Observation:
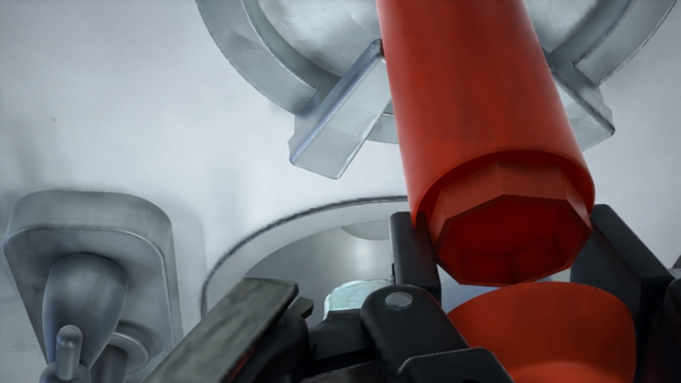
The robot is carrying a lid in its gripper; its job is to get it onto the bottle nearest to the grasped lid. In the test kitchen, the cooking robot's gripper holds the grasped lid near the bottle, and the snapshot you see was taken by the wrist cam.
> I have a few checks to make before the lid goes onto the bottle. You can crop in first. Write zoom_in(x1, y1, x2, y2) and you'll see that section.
zoom_in(340, 53, 670, 383)
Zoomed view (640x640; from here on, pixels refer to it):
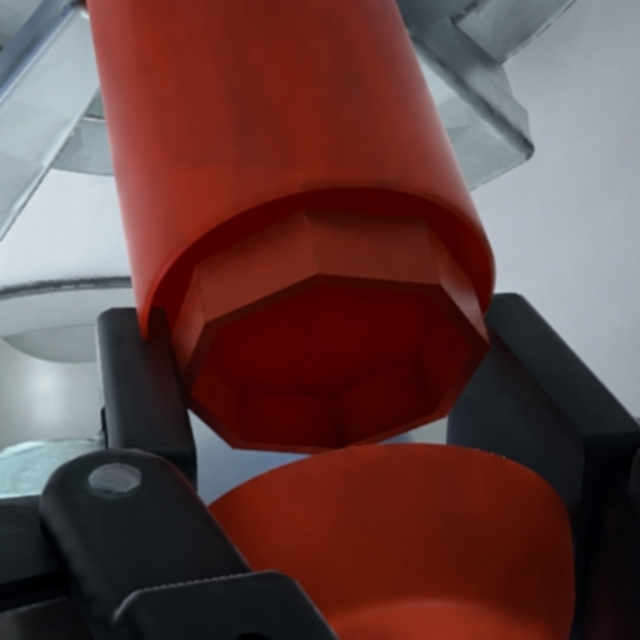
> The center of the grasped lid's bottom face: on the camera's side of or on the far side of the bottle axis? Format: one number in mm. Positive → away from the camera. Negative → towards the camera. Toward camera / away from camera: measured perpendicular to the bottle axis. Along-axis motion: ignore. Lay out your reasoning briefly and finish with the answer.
Leading end at (365, 553), bottle at (331, 372)
Gap along the axis ≈ 16.6 mm
Pushed straight on, it lands at (335, 403)
Its miss has a component of 31.2 px away from the camera
Scale that way ≈ 6.05 px/mm
Offset = 31.2 / 6.05 = 5.2 mm
=> 5.2
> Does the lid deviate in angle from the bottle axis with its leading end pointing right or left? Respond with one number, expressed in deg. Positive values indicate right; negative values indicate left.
0
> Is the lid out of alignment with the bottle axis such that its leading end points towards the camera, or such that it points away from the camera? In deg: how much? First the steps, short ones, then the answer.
If it were straight, the lid would be seen about 61° from end-on
It's seen about 60° from end-on
Its rear end leans 61 - 60 = 1° towards the camera, so its leading end points away from the camera
=> 1° away
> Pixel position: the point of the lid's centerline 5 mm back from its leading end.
(374, 603)
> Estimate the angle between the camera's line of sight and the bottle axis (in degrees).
54
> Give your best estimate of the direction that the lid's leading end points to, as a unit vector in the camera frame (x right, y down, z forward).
[-0.01, -0.75, 0.66]
